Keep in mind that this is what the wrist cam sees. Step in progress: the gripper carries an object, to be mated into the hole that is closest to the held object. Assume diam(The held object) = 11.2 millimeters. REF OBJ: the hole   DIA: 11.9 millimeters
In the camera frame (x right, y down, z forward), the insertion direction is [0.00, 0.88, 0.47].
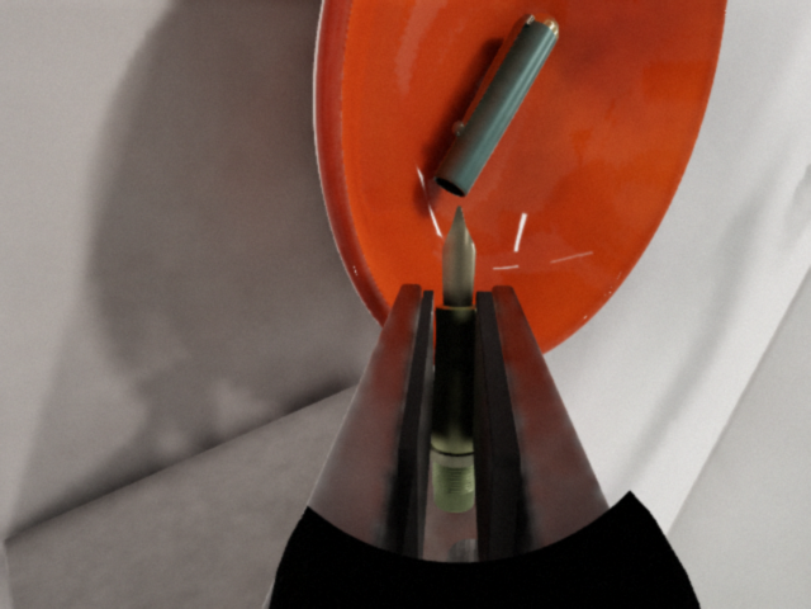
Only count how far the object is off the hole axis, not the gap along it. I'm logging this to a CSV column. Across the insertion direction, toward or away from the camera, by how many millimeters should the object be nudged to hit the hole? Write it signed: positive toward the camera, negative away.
-2.9

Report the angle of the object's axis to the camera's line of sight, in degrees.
62

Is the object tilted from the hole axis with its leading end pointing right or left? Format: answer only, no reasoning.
Right

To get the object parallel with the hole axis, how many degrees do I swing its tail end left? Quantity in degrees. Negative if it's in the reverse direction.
-3

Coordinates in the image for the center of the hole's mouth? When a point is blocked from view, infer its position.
[472, 560]

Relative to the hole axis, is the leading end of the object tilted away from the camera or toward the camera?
Toward

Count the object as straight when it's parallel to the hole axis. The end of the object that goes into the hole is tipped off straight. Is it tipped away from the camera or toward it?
toward

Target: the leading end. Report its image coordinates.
[453, 502]

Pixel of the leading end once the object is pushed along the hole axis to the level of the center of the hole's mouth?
[450, 569]
